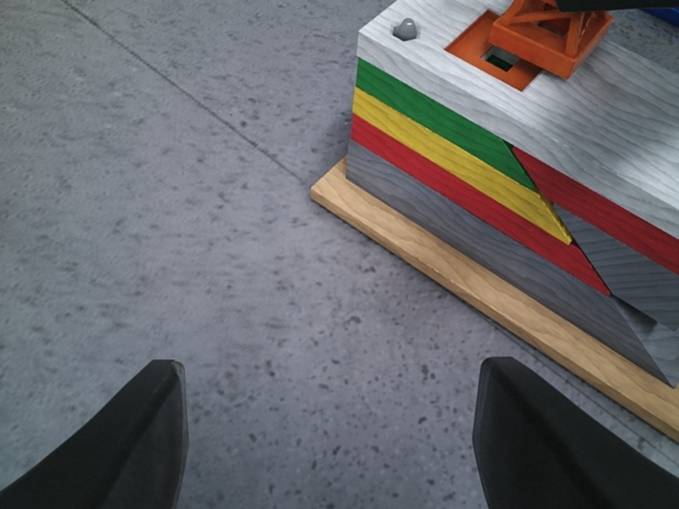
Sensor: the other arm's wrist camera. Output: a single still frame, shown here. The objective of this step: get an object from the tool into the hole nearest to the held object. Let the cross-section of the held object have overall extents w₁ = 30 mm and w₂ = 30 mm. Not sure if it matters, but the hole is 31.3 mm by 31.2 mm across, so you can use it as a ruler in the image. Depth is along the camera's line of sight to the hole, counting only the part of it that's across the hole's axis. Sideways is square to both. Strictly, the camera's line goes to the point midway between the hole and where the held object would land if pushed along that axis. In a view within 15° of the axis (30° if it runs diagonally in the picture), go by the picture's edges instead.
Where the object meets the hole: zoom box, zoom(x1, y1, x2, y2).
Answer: zoom(349, 0, 679, 330)
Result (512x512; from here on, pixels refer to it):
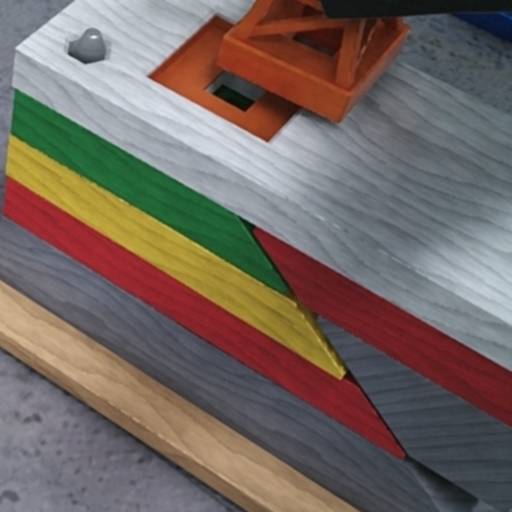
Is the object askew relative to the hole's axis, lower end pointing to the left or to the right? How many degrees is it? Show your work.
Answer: Lower end at (307, 61)
10 mm back along its center line: (321, 22)
If it were straight, that would be at (322, 23)
The difference has a component of 1.5 px to the left
At about 4.79 px/mm, that's 1.5 / 4.79 = 0.3 mm
Its back end leans asin(0.3 / 10) = 2° that way, so its lower end points to the right
Answer: 2 deg right
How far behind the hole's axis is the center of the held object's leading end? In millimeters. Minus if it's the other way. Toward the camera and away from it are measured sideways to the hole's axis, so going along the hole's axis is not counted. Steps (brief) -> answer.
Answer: Lower end at (307, 61), hole at (242, 70)
Gap along the axis ≈ 2.0 mm
Pushed straight in, it lands at (304, 69)
Its miss has a component of 18.7 px away from the viewer
Scale that way ≈ 2.86 px/mm
Offset = 18.7 / 2.86 = 6.5 mm
Answer: 6.5
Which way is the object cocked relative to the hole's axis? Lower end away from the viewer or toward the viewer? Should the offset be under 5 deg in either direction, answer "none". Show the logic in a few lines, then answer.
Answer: Lower end at (307, 61)
10 mm back along its center line: (321, 22)
If it were straight, that would be at (322, 23)
The difference has a component of 0.2 px away from the viewer
At about 2.84 px/mm, that's 0.2 / 2.84 = 0.1 mm
Its back end leans asin(0.1 / 10) = 1° that way, so its lower end points toward the viewer
Answer: none
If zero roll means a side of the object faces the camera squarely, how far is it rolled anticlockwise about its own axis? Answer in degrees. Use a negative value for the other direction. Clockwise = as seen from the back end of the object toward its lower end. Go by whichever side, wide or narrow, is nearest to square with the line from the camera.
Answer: -16
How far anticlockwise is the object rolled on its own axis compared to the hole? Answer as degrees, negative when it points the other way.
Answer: 1
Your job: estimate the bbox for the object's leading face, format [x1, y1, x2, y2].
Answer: [214, 3, 398, 126]
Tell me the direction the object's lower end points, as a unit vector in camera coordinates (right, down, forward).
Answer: [-0.03, 0.57, 0.82]
